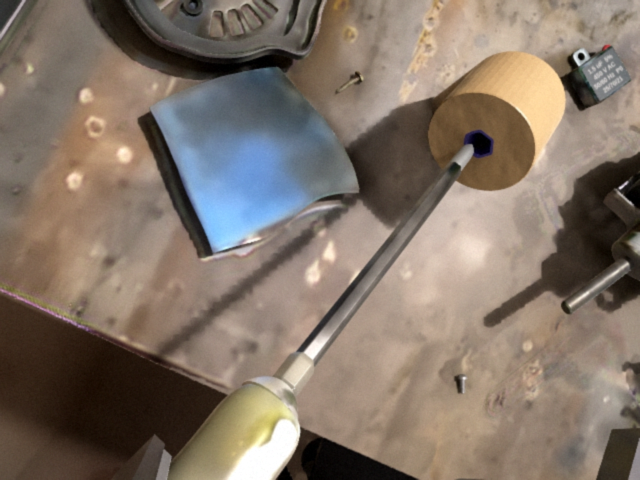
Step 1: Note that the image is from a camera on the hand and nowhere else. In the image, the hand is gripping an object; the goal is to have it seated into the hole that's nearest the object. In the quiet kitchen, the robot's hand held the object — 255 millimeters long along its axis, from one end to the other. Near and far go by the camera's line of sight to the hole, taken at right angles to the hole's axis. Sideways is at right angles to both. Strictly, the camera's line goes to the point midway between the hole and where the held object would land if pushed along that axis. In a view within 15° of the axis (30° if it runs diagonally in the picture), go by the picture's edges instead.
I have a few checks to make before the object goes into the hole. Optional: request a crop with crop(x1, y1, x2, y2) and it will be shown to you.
crop(420, 90, 520, 190)
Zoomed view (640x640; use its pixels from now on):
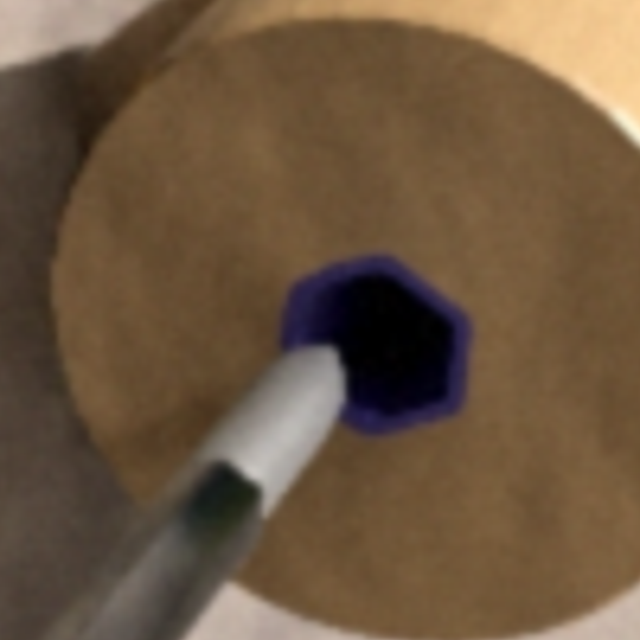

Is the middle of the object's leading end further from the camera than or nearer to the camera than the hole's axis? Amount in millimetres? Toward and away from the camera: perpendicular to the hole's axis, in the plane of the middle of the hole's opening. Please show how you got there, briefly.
Leading end at [329, 354], hole at [376, 347]
Gap along the axis ≈ 0.1 mm
Pushed straight in, it lands at [330, 353]
Its miss has a component of 32.3 px further from the camera
Scale that way ≈ 12.44 px/mm
Offset = 32.3 / 12.44 = 2.6 mm
Answer: 2.6 mm further

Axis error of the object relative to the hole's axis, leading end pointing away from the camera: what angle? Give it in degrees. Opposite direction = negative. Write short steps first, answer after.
If it were straight, the object would be seen about 36° from end-on
It's seen about 35° from end-on
Its tail end leans 36 - 35 = 1° nearer to the camera, so its leading end points further from the camera
Answer: 1
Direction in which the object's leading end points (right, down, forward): [0.54, -0.58, 0.61]
